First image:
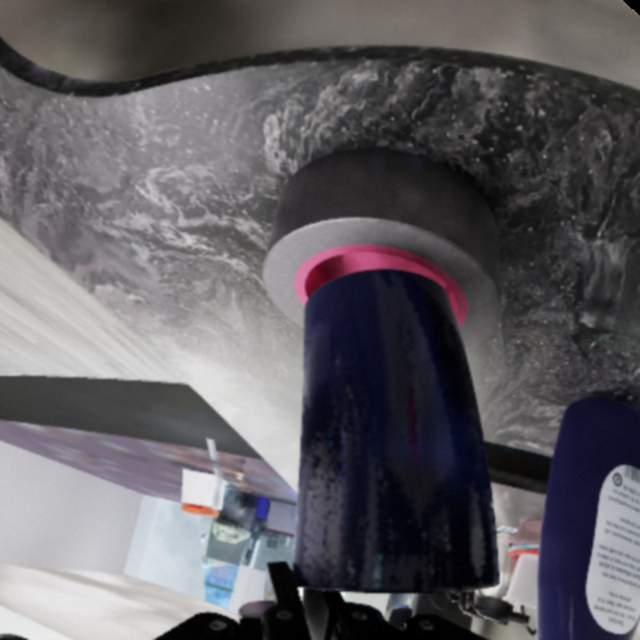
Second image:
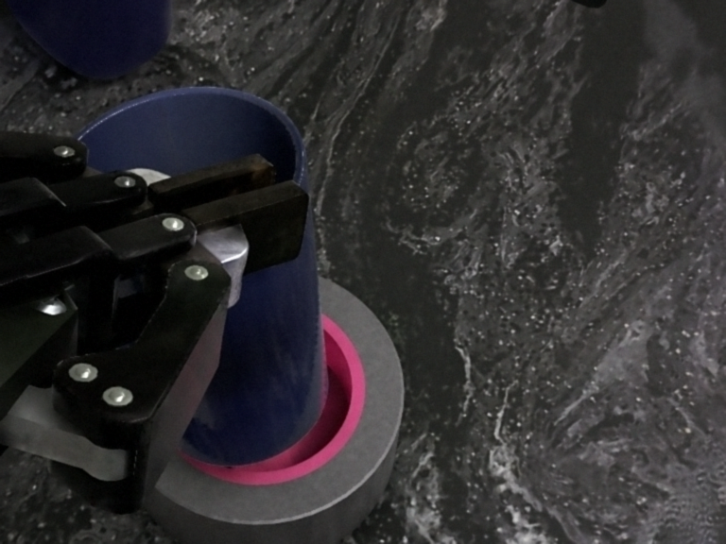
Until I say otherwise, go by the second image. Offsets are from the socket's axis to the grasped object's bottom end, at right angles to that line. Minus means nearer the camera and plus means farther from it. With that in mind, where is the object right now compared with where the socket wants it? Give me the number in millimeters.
-8.6 mm
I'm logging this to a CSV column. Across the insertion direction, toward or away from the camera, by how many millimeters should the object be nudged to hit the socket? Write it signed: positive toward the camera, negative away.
-8.6
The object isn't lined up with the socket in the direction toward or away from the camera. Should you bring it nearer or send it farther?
Farther
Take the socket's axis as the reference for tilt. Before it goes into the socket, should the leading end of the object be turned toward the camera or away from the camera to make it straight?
away
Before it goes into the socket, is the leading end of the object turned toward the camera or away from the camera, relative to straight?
toward
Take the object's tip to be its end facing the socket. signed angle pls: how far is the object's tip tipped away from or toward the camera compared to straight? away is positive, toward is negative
-11.0°
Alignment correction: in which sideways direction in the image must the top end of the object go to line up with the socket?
Right
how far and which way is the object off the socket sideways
5.9 mm left
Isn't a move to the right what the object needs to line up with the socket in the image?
Yes
